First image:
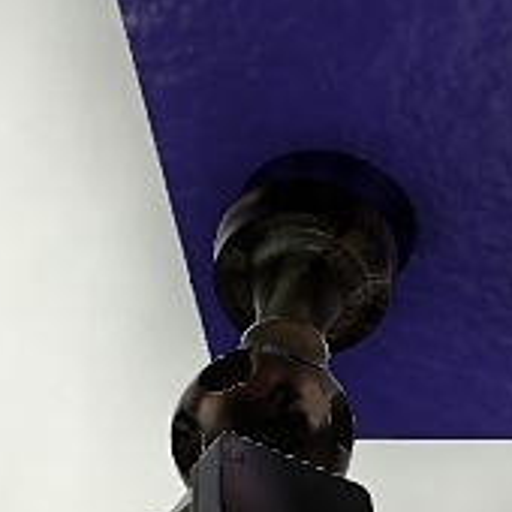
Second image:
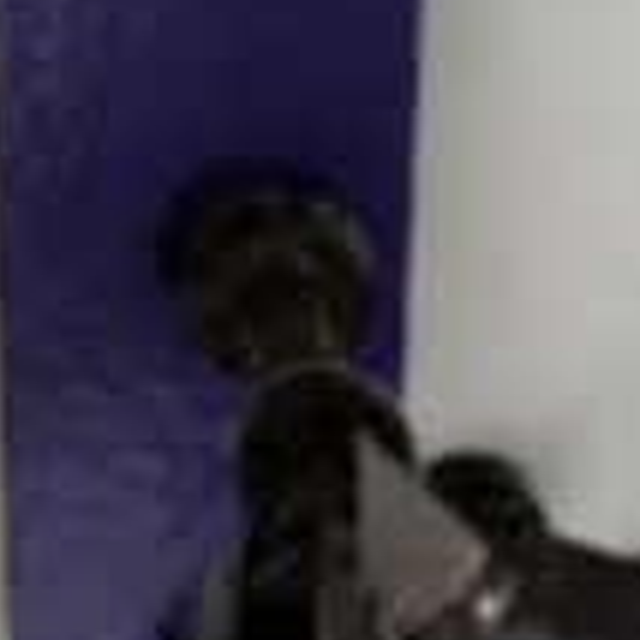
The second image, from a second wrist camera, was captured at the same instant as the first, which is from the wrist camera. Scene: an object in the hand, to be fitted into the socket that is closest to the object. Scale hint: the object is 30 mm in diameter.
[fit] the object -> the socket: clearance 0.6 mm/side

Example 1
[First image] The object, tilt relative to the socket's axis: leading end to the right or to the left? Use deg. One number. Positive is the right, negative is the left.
-1
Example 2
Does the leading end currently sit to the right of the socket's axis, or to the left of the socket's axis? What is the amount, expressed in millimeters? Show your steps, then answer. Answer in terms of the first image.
Leading end at [307, 254], socket at [325, 227]
Gap along the axis ≈ 8.1 mm
Pushed straight in, it lands at [313, 224]
Its miss has a component of 11.5 px to the left
Scale that way ≈ 5.92 px/mm
Offset = 11.5 / 5.92 = 1.9 mm
Final answer: 1.9 mm left
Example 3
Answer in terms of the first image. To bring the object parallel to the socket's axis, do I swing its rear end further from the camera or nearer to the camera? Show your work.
If it were straight, the object would be seen about 40° from end-on
It's seen about 35° from end-on
Its rear end leans 40 - 35 = 5° nearer to the camera, so its leading end points further from the camera
Final answer: further
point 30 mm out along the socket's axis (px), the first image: [299, 347]
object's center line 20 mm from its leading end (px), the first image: [292, 327]
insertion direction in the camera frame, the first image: [0.12, -0.68, 0.72]
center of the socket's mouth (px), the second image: [251, 244]
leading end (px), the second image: [270, 271]
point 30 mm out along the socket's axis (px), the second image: [284, 337]
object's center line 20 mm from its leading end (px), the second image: [288, 344]
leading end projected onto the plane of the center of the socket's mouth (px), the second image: [262, 247]
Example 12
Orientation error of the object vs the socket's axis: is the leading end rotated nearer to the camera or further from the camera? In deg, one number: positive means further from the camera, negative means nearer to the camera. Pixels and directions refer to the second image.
-3
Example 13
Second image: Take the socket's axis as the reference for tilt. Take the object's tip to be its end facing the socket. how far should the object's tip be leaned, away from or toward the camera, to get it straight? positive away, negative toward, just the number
+3°
